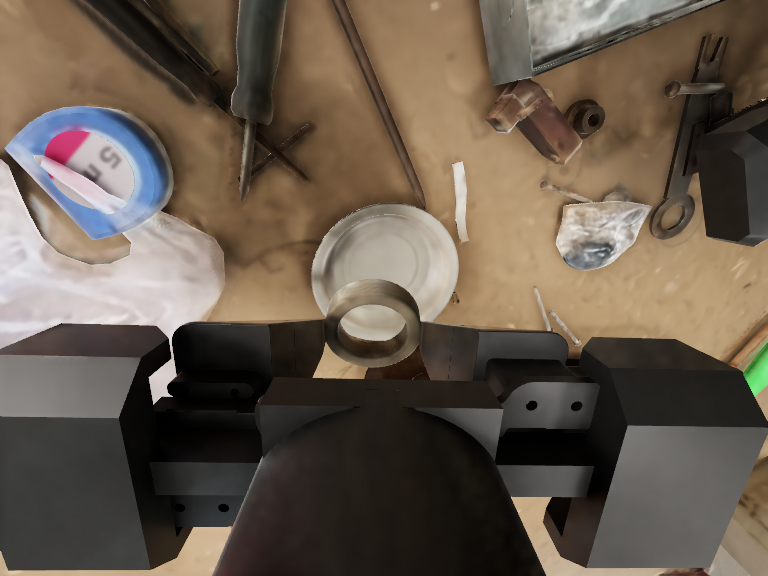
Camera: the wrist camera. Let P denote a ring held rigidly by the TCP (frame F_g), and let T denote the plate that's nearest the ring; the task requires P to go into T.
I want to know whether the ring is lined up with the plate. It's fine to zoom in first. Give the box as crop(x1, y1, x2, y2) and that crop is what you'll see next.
crop(180, 30, 570, 420)
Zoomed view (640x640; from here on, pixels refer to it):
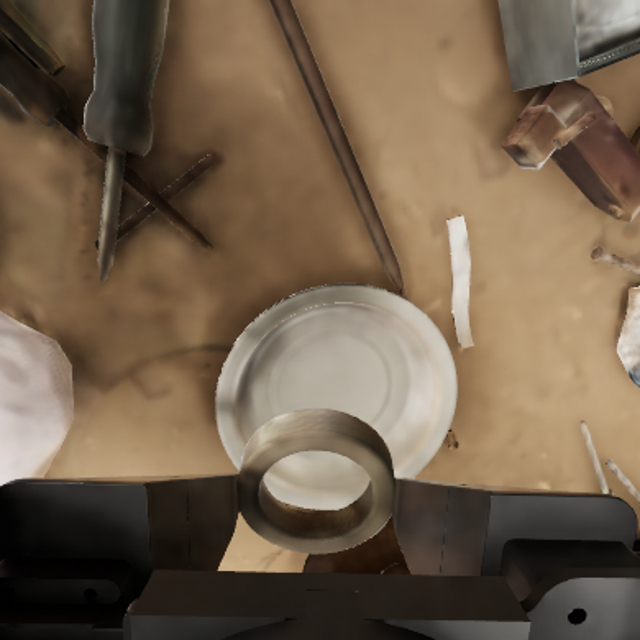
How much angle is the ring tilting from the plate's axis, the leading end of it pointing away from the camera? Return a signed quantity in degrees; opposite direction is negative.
-4
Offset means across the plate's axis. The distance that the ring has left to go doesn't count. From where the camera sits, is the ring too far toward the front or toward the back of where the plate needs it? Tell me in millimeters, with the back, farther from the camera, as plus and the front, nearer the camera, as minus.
-10.5 mm
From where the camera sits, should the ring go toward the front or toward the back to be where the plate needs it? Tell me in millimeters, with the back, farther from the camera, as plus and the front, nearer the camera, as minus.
+10.5 mm
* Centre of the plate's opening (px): x=341, y=408
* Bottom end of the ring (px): x=316, y=470
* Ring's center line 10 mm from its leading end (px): x=316, y=491
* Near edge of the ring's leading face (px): x=290, y=410
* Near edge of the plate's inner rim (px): x=302, y=301
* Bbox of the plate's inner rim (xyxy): [224, 294, 450, 503]
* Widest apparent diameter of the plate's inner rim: 229 px
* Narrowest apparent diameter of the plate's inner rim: 204 px
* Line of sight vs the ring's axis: 39°
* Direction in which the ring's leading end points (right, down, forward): [-0.02, -0.55, 0.83]
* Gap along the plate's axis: 55.9 mm
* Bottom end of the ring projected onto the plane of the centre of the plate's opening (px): x=296, y=402
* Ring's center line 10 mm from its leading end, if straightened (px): x=321, y=487
